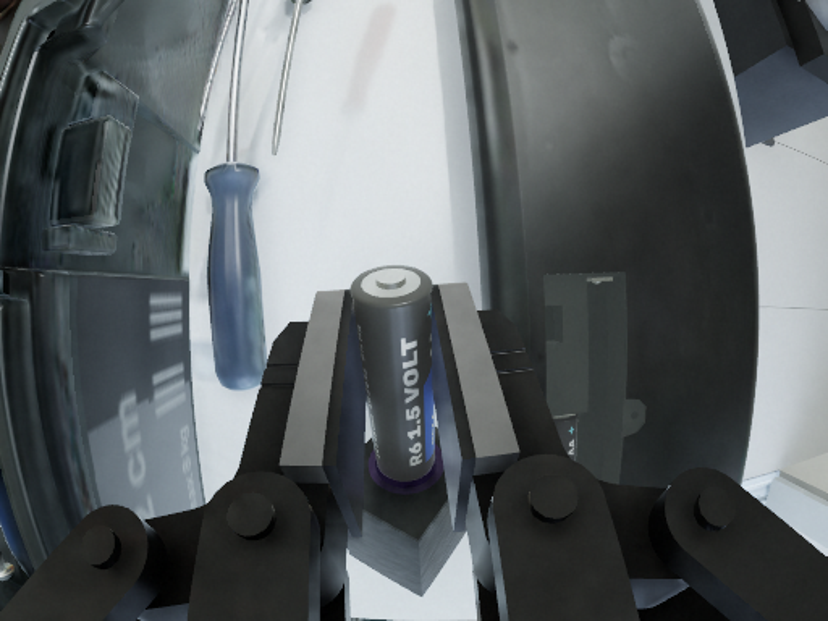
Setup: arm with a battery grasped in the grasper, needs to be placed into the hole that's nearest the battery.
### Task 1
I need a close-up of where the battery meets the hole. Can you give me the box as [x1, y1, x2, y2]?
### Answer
[240, 260, 510, 530]
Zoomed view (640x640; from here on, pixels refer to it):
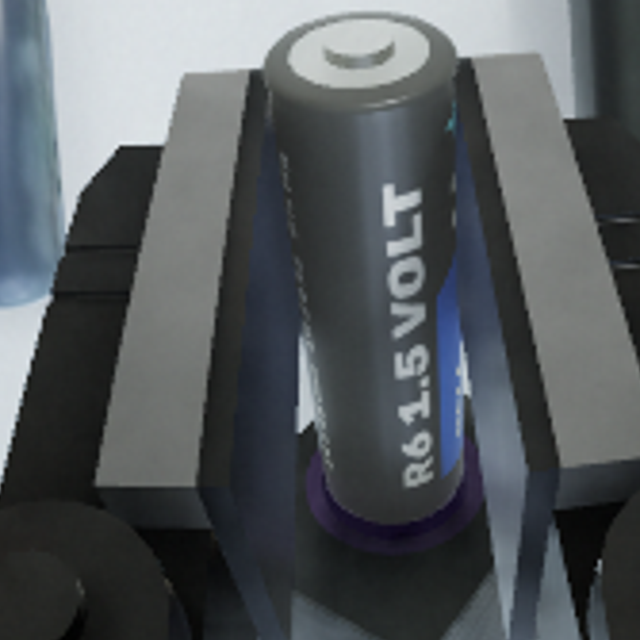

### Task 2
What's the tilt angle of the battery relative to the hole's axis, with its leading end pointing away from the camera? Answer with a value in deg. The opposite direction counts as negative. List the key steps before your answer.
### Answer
If it were straight, the battery would be seen about 37° from end-on
It's seen about 37° from end-on
Its back end leans 37 - 37 = 0°
=> 0

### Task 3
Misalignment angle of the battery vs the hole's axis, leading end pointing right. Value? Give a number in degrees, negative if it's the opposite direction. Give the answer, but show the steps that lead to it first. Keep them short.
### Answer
Leading end at [394, 471]
30 mm back along its center line: [374, 250]
If it were straight, that would be at [377, 250]
The difference has a component of 2.2 px left
At about 12.29 px/mm, that's 2.2 / 12.29 = 0.2 mm
Its back end leans asin(0.2 / 30) = 0° that way
=> 0

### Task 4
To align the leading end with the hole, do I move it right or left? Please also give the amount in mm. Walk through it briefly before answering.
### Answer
Leading end at [394, 471], hole at [395, 479]
Gap along the axis ≈ 0.5 mm
Pushed straight in, it lands at [394, 474]
Its miss has a component of 1.0 px left
Scale that way ≈ 9.81 px/mm
Offset = 1.0 / 9.81 = 0.1 mm
=> 0.1 mm right
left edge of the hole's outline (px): [322, 483]
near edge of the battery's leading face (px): [398, 527]
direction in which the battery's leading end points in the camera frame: [0.04, 0.84, 0.54]
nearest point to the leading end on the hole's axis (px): [395, 476]
